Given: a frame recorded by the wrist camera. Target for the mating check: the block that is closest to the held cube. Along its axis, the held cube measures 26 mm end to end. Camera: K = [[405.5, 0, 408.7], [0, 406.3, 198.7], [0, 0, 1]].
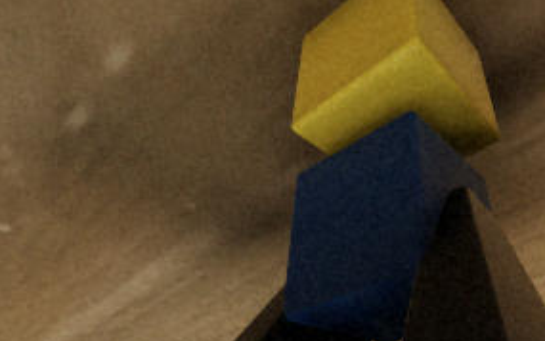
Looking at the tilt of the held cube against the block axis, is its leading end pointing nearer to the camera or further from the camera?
Nearer
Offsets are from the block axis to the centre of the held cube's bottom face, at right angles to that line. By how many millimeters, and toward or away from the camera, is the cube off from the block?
5.5 mm away from the camera.
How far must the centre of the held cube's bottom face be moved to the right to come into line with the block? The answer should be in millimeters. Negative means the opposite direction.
1.6
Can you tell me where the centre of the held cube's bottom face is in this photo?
[393, 175]
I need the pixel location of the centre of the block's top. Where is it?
[400, 136]
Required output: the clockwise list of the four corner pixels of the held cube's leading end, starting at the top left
[294, 173], [411, 105], [486, 178], [381, 222]
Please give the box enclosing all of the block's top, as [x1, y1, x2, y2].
[287, 38, 504, 199]
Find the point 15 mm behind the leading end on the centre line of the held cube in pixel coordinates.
[397, 251]
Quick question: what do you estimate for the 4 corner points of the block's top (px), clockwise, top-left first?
[287, 130], [418, 38], [504, 141], [388, 199]
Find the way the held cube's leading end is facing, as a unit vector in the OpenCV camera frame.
[-0.06, -0.84, 0.53]
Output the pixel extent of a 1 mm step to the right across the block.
5.6
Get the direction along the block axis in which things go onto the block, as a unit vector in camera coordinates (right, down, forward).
[-0.07, -0.82, 0.57]
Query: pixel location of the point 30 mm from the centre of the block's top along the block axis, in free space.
[412, 298]
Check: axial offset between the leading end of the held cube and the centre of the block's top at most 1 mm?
No
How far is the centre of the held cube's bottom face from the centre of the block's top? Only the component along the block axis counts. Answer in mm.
4.4 mm
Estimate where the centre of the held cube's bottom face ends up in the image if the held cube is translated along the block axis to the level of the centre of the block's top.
[392, 157]
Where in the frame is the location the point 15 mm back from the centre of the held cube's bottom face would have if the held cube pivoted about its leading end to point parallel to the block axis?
[398, 249]
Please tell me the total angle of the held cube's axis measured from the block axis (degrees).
3
